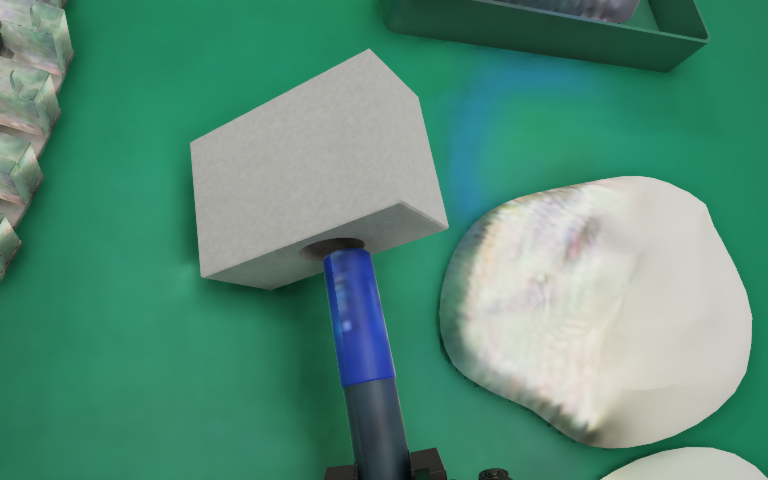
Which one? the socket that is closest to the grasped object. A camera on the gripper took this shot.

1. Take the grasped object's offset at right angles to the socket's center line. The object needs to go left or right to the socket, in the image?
Left
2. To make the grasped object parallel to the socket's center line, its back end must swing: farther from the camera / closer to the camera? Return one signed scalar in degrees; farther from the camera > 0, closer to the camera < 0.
0
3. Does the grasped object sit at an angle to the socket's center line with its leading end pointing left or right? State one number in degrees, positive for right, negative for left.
0
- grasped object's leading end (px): (346, 255)
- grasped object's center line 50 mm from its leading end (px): (373, 408)
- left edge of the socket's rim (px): (298, 255)
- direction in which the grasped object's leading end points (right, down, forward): [-0.19, -0.93, 0.32]
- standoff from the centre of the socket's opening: 3 mm
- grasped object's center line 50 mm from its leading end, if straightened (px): (372, 408)
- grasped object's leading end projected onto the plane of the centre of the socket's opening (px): (344, 247)
